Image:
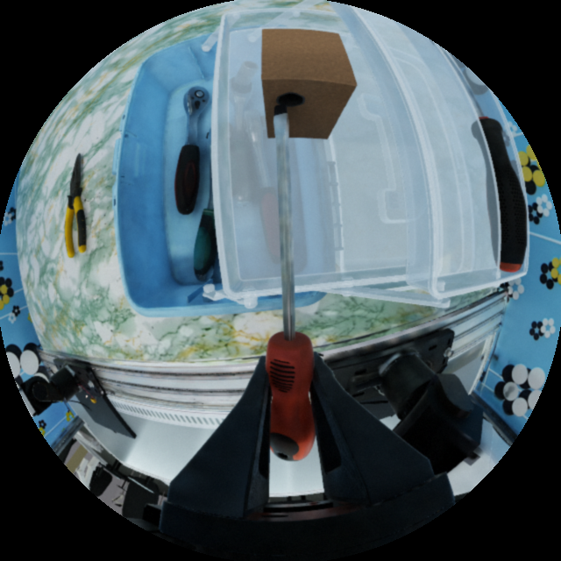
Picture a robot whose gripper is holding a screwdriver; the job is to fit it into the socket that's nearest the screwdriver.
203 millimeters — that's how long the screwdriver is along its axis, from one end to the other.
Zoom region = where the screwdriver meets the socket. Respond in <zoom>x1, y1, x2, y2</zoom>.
<zoom>240, 50, 340, 150</zoom>
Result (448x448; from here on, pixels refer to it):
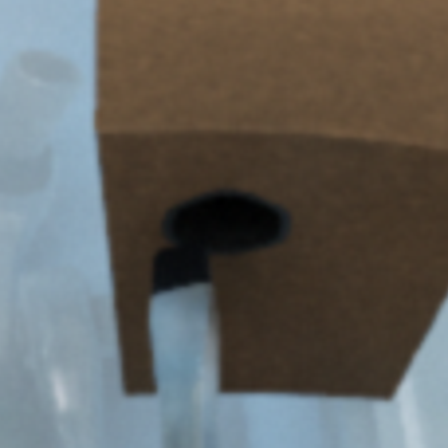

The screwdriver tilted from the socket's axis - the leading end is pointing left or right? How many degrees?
0 degrees

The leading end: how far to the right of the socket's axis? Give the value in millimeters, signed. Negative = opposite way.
-4.5

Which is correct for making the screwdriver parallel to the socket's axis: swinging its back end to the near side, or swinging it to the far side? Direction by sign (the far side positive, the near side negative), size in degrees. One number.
-1

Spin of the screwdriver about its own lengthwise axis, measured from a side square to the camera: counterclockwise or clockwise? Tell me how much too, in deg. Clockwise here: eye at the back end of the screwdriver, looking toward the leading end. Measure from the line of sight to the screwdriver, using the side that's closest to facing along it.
22 degrees counterclockwise
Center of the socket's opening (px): (226, 225)
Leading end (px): (179, 246)
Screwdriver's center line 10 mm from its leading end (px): (184, 325)
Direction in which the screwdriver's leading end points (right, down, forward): [-0.04, -0.97, -0.23]
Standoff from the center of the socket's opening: 2.7 mm
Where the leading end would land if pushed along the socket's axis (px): (178, 227)
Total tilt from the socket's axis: 1 degree
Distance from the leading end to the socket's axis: 4.5 mm
